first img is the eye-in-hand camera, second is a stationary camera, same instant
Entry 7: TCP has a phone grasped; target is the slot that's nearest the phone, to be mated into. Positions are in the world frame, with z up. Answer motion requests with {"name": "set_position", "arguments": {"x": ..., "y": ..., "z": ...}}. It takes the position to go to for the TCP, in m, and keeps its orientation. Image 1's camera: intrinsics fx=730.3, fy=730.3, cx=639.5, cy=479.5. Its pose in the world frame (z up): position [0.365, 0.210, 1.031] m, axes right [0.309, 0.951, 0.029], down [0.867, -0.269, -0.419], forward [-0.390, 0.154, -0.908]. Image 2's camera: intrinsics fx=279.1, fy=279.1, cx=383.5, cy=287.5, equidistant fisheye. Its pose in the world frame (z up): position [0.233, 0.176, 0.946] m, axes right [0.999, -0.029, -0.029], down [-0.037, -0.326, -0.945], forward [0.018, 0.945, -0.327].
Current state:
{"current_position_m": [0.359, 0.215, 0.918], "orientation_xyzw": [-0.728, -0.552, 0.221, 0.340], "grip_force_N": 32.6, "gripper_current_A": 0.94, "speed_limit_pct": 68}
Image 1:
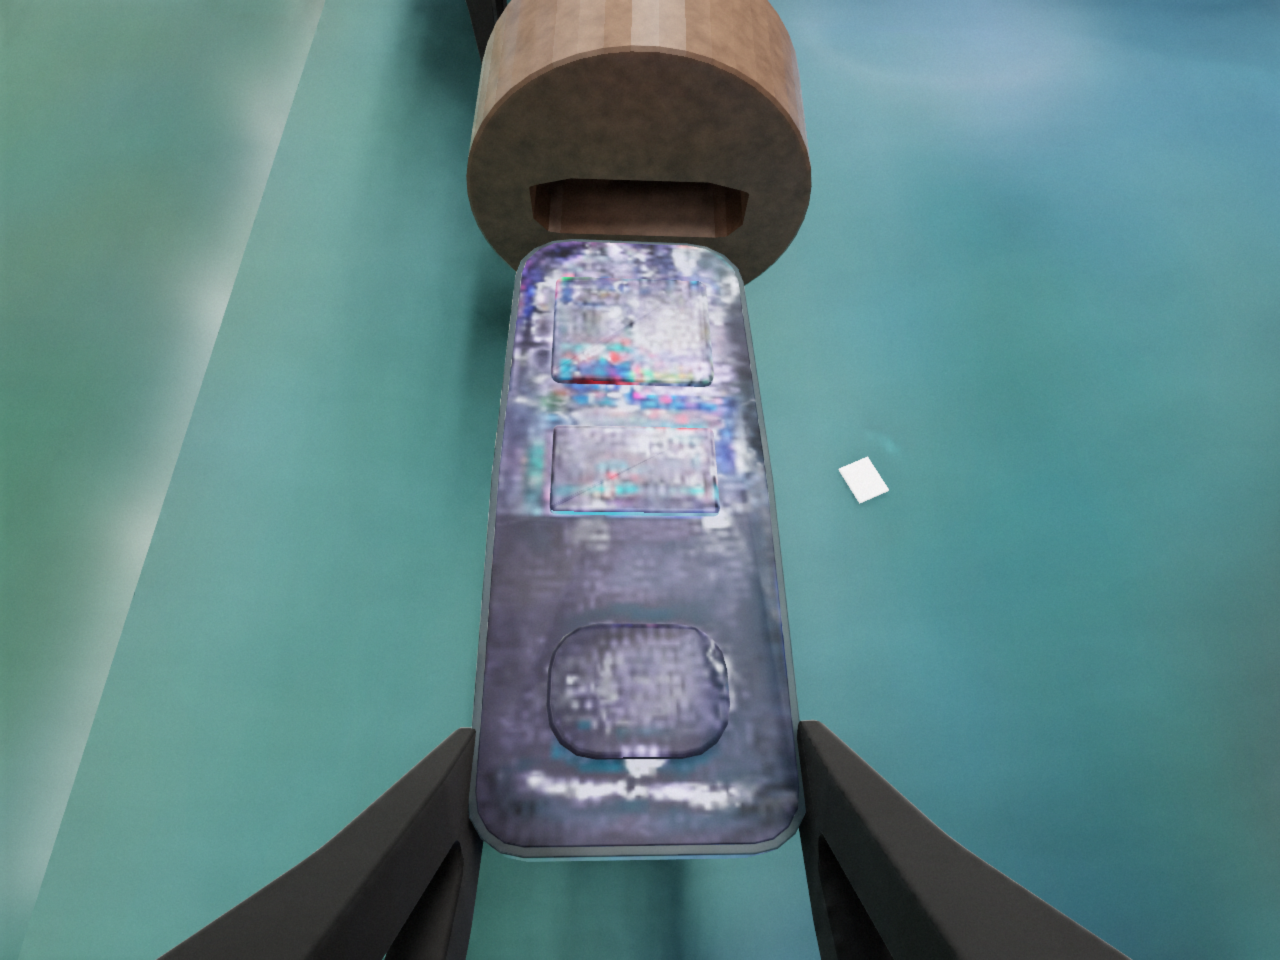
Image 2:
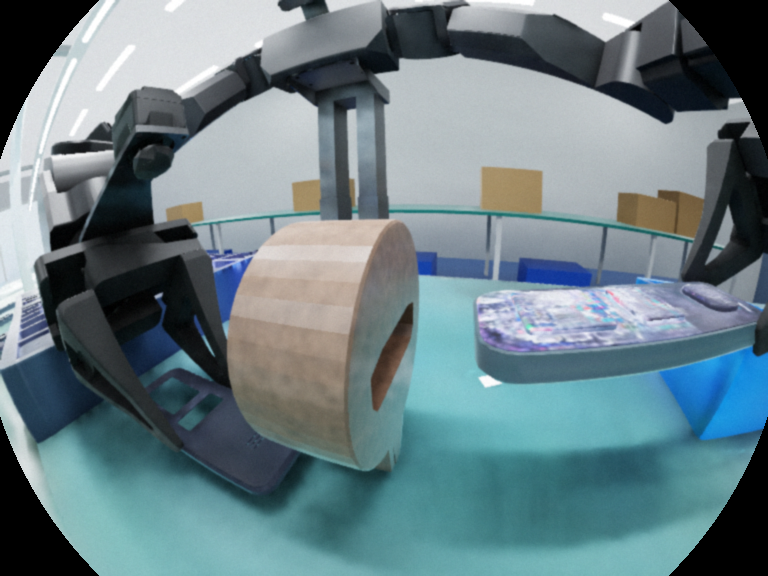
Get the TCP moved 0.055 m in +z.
{"name": "set_position", "arguments": {"x": 0.359, "y": 0.215, "z": 0.973}}
